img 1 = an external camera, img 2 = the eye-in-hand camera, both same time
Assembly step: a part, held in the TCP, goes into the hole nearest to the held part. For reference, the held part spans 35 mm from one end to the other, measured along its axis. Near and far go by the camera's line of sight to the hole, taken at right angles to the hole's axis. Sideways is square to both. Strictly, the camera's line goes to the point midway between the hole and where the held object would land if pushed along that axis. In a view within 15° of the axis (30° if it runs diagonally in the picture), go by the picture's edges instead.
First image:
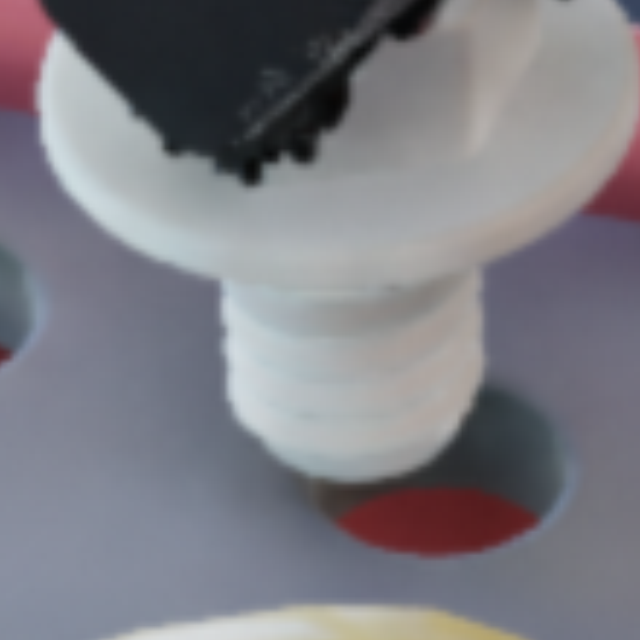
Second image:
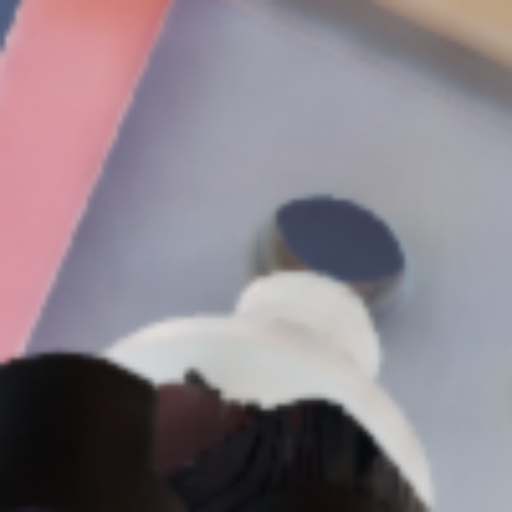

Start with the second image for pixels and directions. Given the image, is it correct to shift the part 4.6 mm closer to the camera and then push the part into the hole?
Yes. It's already straight, so go ahead.
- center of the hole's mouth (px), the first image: (437, 462)
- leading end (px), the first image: (359, 408)
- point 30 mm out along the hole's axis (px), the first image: (423, 66)
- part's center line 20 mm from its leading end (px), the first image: (343, 143)
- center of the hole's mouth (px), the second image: (329, 266)
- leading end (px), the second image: (308, 322)
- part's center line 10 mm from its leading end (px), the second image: (281, 383)
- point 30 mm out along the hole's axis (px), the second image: (249, 455)
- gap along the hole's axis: 3.6 mm
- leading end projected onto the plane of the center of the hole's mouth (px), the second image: (316, 301)
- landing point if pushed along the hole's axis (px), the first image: (361, 454)

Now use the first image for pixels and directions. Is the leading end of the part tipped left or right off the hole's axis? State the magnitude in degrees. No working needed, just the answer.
right, 1°

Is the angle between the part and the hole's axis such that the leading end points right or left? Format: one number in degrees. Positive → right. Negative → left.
1
